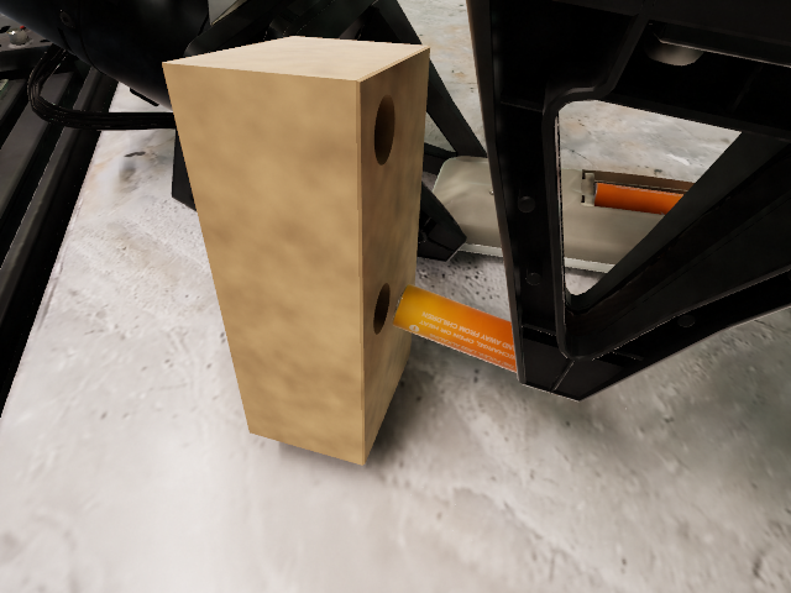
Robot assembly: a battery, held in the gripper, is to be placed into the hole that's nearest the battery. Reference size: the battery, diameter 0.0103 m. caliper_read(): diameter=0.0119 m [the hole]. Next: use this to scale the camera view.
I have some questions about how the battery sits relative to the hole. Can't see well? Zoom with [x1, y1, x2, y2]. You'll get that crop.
[300, 200, 550, 450]
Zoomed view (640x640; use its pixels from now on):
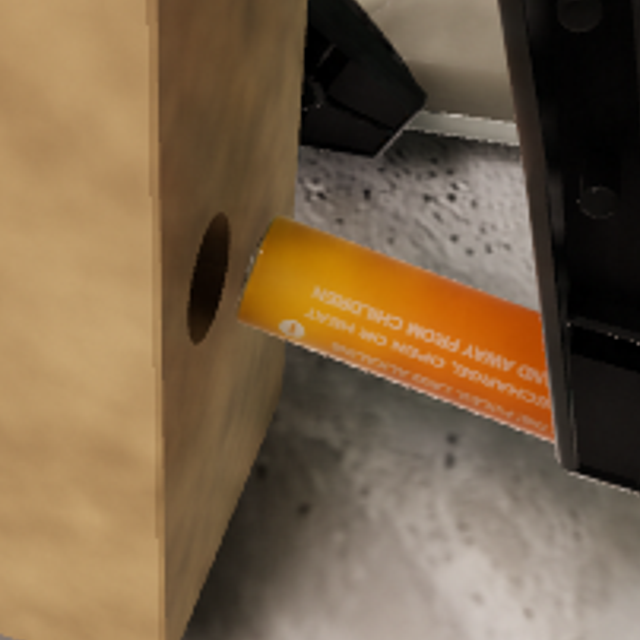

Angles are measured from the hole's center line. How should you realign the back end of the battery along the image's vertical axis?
Tilt it up

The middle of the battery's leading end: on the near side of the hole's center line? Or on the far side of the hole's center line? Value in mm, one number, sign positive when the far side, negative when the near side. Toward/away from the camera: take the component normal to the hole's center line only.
2.1

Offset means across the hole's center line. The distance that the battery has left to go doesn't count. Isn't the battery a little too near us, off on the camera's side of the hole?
No

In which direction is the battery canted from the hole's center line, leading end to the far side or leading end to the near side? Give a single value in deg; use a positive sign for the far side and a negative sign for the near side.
-9

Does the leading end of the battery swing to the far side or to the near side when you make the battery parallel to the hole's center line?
Far side
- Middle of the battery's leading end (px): (250, 264)
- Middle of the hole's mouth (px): (209, 278)
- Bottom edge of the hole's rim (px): (196, 344)
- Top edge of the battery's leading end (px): (271, 211)
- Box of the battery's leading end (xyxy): [229, 211, 271, 318]
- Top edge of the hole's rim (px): (223, 212)
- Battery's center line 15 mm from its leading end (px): (408, 325)
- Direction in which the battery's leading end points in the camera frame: [-0.93, -0.35, 0.07]
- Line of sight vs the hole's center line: 76°
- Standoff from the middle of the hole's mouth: 2.9 mm
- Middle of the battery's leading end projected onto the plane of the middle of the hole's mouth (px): (219, 258)
